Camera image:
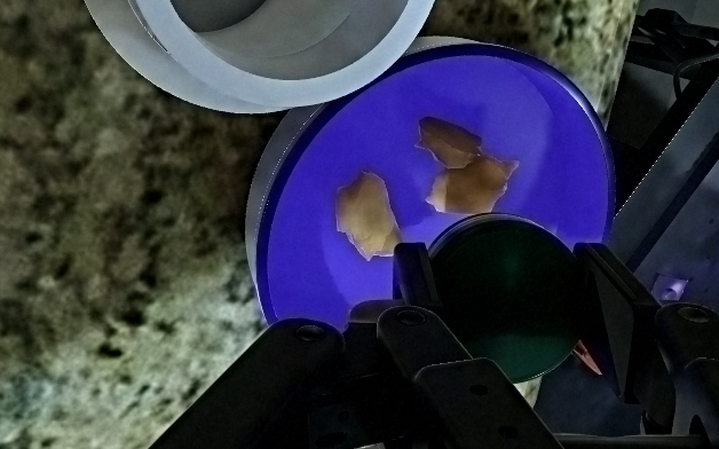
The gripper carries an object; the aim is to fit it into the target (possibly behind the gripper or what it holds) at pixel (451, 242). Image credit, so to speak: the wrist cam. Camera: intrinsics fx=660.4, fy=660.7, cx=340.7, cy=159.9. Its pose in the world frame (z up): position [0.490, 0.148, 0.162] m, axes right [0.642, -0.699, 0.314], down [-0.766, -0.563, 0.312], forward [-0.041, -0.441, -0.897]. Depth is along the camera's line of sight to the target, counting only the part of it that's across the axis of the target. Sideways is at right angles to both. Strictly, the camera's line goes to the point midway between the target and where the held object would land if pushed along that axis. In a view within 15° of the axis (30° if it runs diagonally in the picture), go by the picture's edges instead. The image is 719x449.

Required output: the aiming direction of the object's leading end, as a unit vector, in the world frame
[0.03, -0.41, -0.91]
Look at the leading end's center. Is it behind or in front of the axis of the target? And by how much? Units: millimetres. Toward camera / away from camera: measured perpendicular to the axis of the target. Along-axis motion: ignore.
In front, 1.0 mm
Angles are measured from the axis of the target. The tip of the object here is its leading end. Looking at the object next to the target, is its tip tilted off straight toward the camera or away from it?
Its tip is tilted off away from the camera.
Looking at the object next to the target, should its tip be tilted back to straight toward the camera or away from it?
Its tip should be tilted back toward the camera.
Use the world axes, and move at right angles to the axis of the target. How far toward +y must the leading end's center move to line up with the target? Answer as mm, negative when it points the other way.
-1.1
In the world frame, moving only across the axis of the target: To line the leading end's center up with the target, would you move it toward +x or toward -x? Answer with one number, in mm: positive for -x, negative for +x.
-1.5
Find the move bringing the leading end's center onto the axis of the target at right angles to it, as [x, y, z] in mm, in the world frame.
[1.5, -1.1, 0.0]
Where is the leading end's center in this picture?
[493, 288]
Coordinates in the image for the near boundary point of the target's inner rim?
[324, 124]
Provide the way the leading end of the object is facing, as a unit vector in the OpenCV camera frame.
[0.02, -0.07, 1.00]
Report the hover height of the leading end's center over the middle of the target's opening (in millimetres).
26.6 mm
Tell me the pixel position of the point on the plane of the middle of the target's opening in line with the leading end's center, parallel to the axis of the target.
[445, 244]
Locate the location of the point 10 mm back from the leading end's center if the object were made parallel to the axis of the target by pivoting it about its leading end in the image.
[515, 309]
